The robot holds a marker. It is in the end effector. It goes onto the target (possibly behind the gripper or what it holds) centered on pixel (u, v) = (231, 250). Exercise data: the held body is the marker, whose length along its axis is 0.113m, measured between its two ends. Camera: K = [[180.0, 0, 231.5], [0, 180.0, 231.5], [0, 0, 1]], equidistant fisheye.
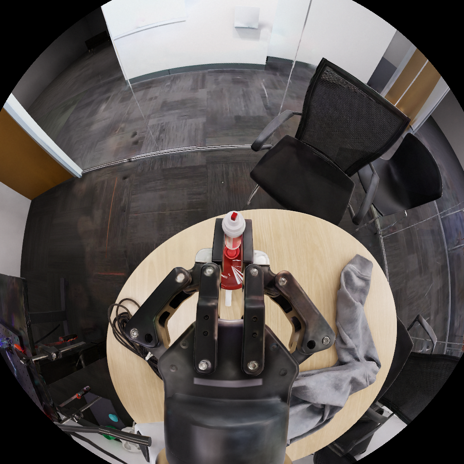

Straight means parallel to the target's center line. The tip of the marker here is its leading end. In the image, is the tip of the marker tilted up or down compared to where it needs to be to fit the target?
up
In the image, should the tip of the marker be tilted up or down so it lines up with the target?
down
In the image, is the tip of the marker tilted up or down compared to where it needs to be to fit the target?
up
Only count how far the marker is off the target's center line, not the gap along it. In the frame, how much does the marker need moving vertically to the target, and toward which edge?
9.1 mm, toward the bottom edge
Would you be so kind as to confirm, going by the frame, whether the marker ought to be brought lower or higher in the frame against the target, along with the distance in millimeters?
Lower, 9.1 mm
